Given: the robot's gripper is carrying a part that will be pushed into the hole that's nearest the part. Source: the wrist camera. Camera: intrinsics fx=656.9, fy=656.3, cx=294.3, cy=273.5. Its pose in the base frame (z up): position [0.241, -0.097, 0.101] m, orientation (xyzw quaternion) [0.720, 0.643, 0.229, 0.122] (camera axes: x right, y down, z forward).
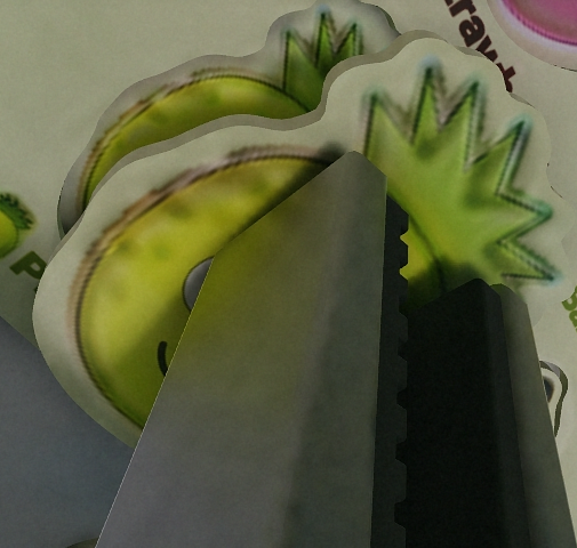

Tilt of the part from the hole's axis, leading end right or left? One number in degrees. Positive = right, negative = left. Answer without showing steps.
6
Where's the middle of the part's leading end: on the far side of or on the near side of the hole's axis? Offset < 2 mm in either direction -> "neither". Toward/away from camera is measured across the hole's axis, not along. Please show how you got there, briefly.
Leading end at [306, 286], hole at [269, 201]
Gap along the axis ≈ 28.8 mm
Pushed straight in, it lands at [271, 197]
Its miss has a component of 3.1 px to the near side
Scale that way ≈ 5.88 px/mm
Offset = 3.1 / 5.88 = 0.5 mm
Answer: neither
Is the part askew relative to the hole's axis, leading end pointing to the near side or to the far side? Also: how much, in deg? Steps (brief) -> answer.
If it were straight, the part would be seen about 32° from end-on
It's seen about 35° from end-on
Its back end leans 35 - 32 = 3° to the far side, so its leading end points to the near side
Answer: Near side, 3°
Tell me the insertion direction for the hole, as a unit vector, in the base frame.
[0.00, 0.00, -1.00]
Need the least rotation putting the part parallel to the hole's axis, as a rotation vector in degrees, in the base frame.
[-5, -4, 0]
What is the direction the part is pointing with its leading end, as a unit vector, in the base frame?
[-0.08, 0.08, -0.99]
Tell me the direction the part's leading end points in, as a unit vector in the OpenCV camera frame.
[-0.10, -0.55, 0.83]
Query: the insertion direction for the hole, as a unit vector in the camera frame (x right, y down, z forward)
[-0.17, -0.47, 0.86]
